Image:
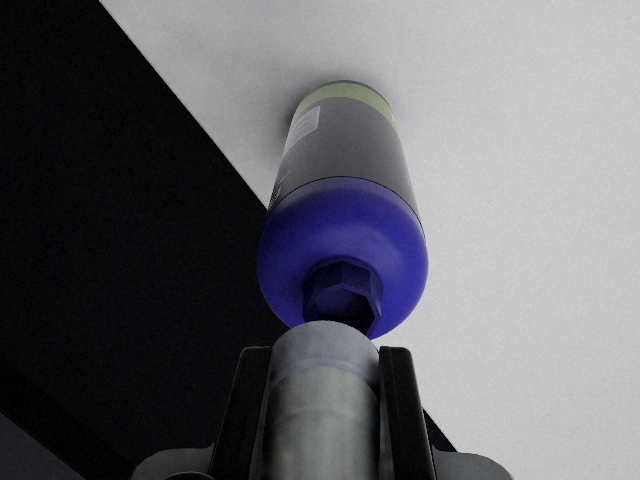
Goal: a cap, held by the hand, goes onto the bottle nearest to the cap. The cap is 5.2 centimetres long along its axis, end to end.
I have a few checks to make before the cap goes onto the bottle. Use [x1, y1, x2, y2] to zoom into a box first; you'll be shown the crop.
[240, 160, 560, 480]
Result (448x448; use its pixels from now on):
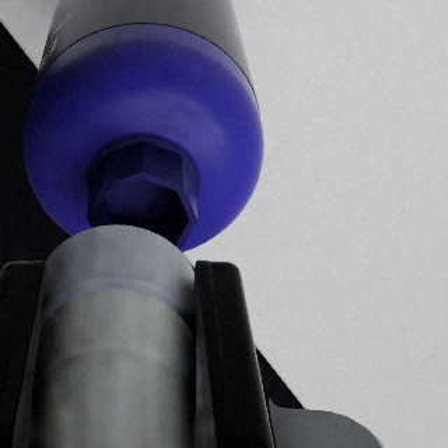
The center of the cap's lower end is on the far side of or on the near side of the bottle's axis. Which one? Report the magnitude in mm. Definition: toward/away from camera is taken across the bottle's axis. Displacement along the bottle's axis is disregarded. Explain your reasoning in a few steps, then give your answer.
Leading end at [117, 291], bottle at [142, 218]
Gap along the axis ≈ 20.6 mm
Pushed straight on, it lands at [121, 215]
Its miss has a component of 2.2 px to the near side
Scale that way ≈ 4.6 px/mm
Offset = 2.2 / 4.6 = 0.5 mm
Final answer: Near side, 0.5 mm
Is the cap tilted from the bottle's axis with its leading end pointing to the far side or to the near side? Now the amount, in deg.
Far side, 4°
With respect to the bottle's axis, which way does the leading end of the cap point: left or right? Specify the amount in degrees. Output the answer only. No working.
0°
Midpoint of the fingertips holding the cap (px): [119, 312]
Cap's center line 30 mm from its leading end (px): [112, 435]
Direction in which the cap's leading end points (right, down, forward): [0.03, -0.40, 0.92]
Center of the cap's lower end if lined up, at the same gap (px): [141, 294]
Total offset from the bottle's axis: 3.7 mm
